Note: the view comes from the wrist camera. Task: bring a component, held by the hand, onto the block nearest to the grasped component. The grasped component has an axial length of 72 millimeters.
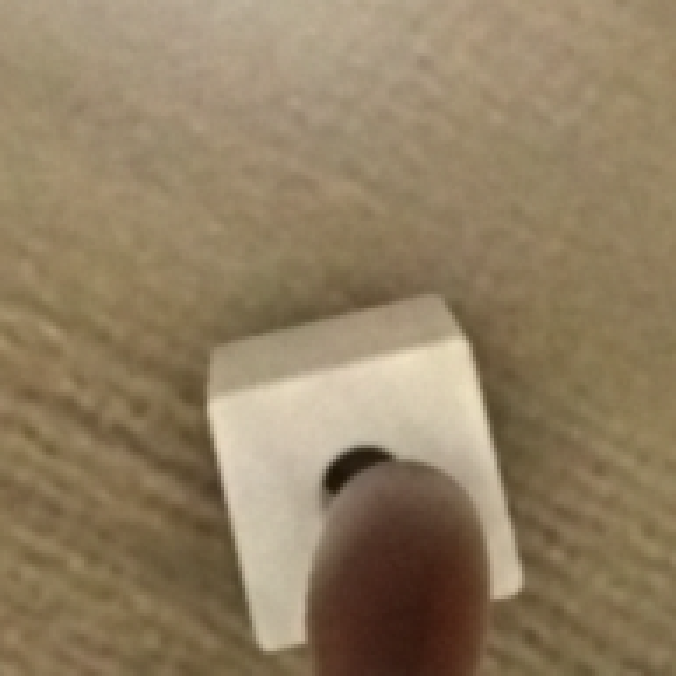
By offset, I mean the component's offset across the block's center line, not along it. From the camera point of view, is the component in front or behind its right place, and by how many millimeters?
Behind, 4 mm

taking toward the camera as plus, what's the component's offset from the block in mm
-4 mm

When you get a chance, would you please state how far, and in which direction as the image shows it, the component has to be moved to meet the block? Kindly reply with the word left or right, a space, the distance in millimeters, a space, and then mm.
left 3 mm

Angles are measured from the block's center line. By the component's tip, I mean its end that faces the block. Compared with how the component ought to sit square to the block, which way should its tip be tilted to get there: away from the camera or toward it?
Away from the camera

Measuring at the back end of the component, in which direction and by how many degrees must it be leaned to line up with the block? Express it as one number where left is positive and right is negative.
-6°

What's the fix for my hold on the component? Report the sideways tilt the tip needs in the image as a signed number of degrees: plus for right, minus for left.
-6°

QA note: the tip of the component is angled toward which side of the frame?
Right
